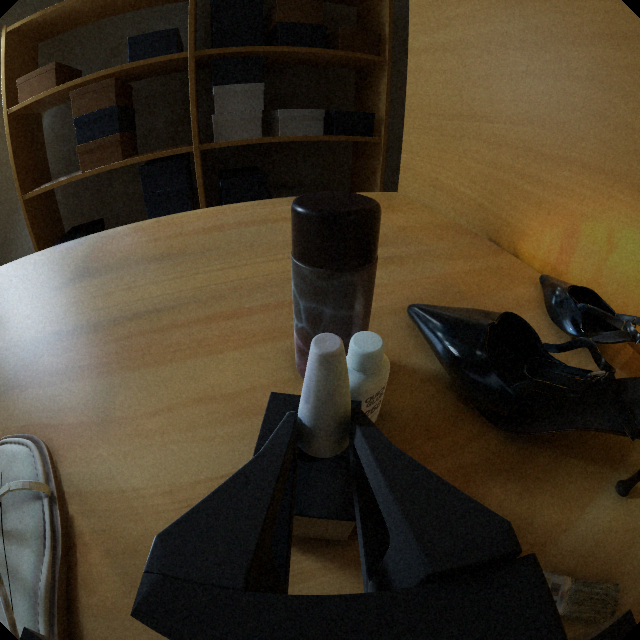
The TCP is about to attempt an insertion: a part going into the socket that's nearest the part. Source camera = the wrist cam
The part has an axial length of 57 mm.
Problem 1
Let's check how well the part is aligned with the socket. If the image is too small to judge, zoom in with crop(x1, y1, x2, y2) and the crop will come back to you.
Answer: crop(210, 260, 430, 480)
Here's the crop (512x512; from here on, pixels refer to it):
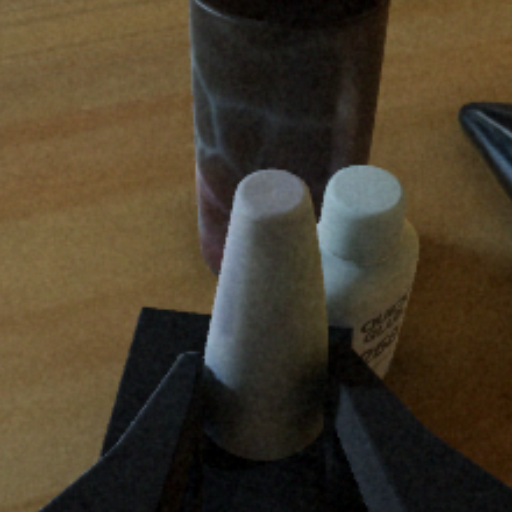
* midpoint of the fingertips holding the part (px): (263,376)

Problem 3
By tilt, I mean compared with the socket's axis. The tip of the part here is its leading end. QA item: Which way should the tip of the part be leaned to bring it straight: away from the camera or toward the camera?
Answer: The tip should be leaned 5° toward the camera.

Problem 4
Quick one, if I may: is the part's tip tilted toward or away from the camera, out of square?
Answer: Away
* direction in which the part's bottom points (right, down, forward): [-0.02, 0.74, 0.67]
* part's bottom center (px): (262,406)
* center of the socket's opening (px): (234,418)
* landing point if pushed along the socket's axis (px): (261,432)
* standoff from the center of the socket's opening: 9.8 mm
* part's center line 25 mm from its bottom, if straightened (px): (265,323)
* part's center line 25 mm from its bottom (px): (266,334)
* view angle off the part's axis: 26°
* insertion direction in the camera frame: [-0.02, 0.79, 0.61]

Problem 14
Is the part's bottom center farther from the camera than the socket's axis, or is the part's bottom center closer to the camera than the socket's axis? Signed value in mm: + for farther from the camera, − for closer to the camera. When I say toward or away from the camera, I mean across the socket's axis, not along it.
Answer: -3.0
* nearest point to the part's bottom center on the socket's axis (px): (233,392)
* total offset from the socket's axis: 6.0 mm
